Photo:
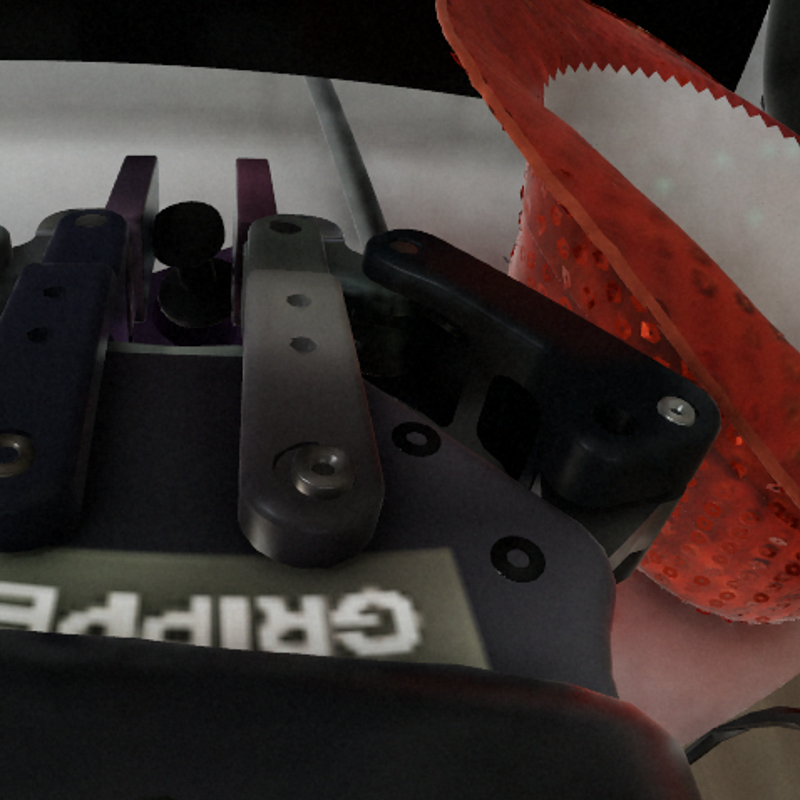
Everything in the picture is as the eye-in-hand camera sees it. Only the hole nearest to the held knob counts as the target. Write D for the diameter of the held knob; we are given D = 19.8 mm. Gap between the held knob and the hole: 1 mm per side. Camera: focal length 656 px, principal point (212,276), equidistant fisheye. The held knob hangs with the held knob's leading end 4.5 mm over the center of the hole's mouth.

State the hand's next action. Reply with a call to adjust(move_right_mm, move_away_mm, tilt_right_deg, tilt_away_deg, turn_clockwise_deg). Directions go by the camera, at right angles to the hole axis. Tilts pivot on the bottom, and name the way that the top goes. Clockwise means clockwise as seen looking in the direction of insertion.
adjust(-0.2, -1.7, 16, 6, 0)
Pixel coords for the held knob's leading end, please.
(202,296)
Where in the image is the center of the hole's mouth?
(199,315)
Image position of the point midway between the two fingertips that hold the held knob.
(195,200)
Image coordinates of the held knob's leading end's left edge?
(160,297)
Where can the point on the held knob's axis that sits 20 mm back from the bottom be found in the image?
(185,231)
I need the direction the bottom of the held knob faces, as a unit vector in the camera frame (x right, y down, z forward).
[0.17, 0.69, 0.70]
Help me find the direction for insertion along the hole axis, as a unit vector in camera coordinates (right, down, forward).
[-0.12, 0.74, 0.66]
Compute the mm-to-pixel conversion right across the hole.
4.3
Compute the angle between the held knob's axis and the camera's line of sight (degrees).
44°
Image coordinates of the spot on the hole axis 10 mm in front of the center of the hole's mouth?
(203,283)
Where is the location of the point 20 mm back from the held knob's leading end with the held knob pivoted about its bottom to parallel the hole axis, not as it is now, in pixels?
(212,226)
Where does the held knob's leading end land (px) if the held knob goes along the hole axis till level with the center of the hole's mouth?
(200,310)
